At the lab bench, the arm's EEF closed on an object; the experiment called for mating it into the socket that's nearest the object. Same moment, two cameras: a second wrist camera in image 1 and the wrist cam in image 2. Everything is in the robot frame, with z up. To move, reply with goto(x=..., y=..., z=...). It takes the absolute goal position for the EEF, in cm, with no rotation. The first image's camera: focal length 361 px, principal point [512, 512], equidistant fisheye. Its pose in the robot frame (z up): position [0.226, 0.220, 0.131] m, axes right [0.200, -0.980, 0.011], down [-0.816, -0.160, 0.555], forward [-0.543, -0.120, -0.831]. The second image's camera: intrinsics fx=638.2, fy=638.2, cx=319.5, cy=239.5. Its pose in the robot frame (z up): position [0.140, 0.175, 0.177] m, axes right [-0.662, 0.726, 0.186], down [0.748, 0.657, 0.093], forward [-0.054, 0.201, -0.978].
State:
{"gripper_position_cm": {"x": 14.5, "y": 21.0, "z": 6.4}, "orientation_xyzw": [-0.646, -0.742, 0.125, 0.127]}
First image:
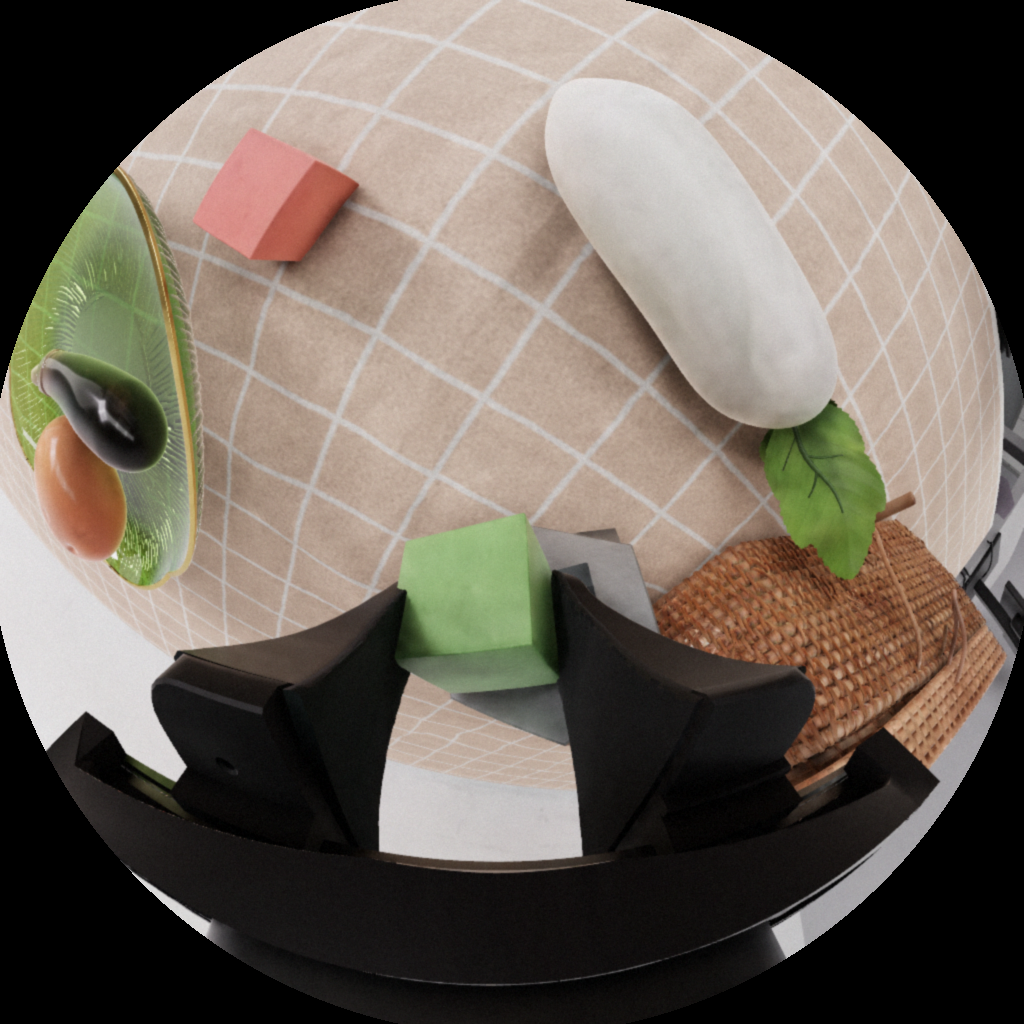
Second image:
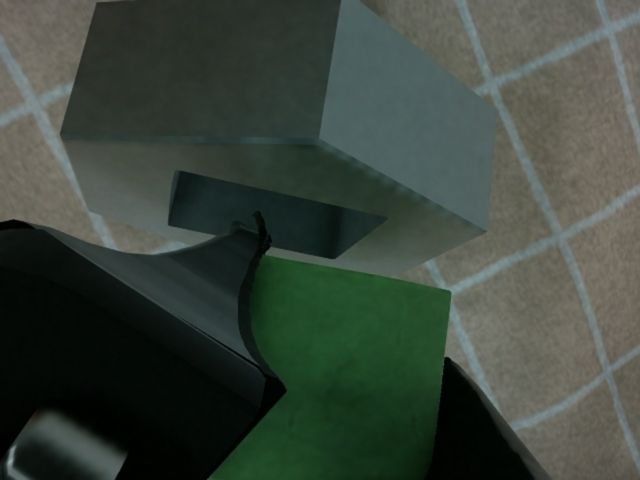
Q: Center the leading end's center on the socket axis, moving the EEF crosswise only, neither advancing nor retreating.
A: goto(x=15.2, y=20.1, z=5.9)
